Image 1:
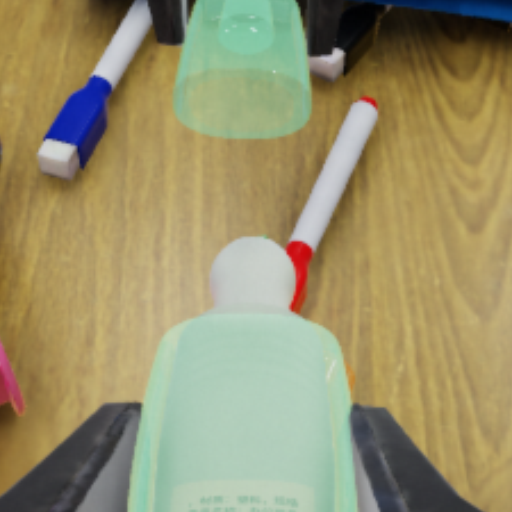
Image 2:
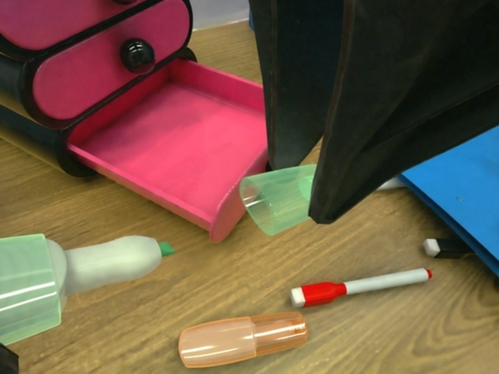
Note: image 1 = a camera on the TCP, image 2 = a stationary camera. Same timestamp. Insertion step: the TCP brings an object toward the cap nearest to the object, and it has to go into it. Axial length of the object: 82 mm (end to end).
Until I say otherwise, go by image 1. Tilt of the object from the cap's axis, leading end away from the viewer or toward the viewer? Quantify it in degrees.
Away, 10°
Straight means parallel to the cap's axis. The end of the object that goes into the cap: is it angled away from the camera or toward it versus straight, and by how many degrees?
Away from the camera, 10°
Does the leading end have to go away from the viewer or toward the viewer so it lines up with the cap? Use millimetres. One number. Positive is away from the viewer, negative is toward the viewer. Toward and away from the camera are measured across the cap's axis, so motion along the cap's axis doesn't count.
-3.0
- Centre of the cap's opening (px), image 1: (242, 105)
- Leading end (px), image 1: (254, 237)
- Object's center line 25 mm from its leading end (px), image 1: (251, 323)
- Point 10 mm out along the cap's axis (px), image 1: (240, 137)
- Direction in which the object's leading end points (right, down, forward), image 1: [-0.04, -0.57, 0.82]
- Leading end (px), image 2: (172, 247)
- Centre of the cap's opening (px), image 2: (256, 206)
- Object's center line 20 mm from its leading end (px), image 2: (106, 263)
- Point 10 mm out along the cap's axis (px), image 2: (233, 213)
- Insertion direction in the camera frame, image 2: [0.84, -0.24, 0.49]
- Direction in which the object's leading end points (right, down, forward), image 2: [0.78, -0.11, 0.61]
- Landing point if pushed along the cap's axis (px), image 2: (259, 217)
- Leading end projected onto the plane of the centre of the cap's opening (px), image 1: (259, 120)
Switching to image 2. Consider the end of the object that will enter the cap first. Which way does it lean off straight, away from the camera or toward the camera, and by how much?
Away from the camera, 9°
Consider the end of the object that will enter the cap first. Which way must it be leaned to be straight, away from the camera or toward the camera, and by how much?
Toward the camera, 9°
